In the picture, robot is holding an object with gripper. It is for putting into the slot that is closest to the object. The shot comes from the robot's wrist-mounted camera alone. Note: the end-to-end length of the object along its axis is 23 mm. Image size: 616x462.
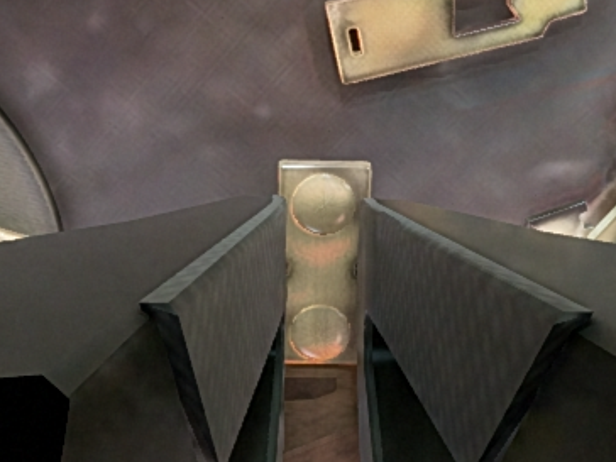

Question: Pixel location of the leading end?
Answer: x=319, y=363
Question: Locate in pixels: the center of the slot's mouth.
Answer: x=284, y=388
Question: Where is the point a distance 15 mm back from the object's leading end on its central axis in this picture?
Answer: x=323, y=239
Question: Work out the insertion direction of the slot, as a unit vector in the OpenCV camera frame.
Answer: [-0.01, 0.93, 0.36]
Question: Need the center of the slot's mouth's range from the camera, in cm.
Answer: 8.9 cm
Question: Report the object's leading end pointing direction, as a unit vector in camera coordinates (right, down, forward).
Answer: [-0.02, 0.95, 0.30]
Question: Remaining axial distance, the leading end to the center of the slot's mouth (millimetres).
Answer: 1 mm
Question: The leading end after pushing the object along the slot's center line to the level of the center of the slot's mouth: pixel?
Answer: x=319, y=369
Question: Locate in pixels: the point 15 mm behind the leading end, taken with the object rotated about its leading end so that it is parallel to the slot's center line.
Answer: x=321, y=243
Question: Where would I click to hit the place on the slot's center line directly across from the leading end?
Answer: x=284, y=382
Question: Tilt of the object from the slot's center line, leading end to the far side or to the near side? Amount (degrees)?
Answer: 4 degrees to the near side
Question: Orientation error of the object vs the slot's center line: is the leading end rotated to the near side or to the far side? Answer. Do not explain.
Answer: Near side
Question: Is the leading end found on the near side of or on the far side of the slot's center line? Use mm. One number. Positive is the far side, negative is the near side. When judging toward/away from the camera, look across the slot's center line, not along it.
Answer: 3
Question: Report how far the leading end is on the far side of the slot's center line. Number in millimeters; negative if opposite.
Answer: 3
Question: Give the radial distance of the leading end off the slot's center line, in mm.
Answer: 5
